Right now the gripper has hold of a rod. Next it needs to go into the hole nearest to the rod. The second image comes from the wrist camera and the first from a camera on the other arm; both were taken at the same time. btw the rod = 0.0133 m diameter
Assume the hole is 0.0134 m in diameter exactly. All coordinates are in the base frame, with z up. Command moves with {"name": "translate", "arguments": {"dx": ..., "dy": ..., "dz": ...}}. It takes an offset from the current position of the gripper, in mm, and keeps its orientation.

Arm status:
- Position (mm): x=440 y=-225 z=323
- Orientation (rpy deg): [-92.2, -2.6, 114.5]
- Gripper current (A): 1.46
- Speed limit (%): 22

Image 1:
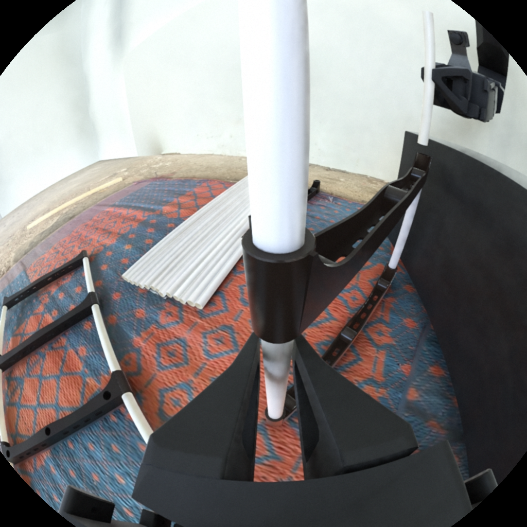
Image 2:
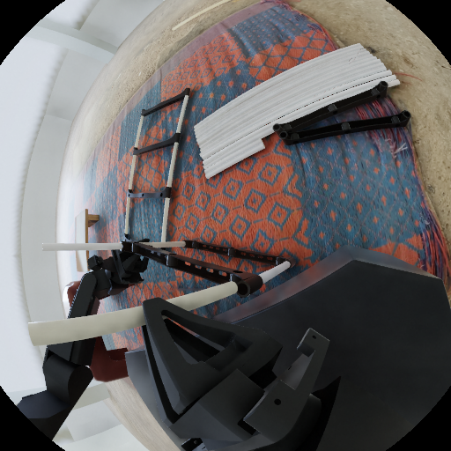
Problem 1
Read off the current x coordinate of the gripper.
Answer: 440

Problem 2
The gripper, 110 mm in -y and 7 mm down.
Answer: {"name": "translate", "arguments": {"dx": 0, "dy": -110, "dz": -7}}
